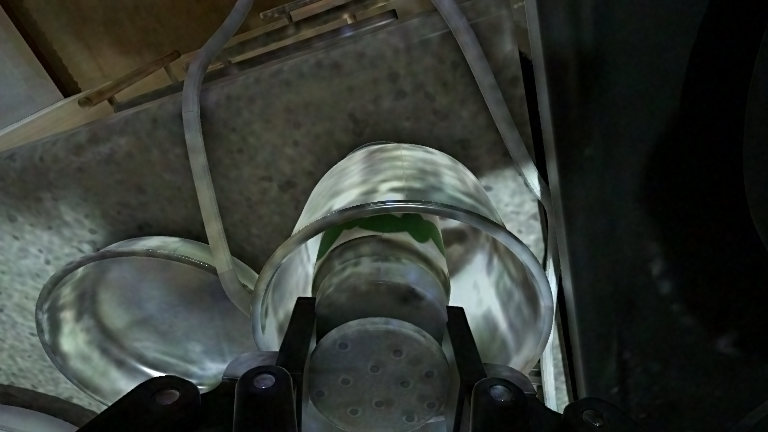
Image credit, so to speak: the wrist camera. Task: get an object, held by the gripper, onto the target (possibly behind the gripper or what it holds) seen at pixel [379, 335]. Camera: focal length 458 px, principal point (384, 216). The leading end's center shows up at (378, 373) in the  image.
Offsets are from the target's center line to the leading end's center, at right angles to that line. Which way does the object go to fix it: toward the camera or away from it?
Toward the camera, 2.9 mm.

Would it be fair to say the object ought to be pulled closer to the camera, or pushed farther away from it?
pulled

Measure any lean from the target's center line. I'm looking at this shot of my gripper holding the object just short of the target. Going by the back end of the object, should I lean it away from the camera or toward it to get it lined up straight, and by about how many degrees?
Away from the camera, 7°

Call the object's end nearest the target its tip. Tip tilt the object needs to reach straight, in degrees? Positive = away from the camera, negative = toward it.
-7°

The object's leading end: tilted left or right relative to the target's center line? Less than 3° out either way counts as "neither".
neither

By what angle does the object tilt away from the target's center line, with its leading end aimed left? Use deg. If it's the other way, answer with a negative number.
0

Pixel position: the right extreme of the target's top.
(449, 336)

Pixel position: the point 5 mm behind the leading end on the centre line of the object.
(378, 386)

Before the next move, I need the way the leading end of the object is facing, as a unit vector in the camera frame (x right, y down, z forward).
[0.00, -0.40, 0.91]

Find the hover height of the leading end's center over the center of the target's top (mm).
11.4

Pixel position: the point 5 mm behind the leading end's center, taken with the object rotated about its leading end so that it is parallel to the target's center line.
(377, 388)

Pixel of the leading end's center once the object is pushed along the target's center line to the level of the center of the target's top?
(379, 342)
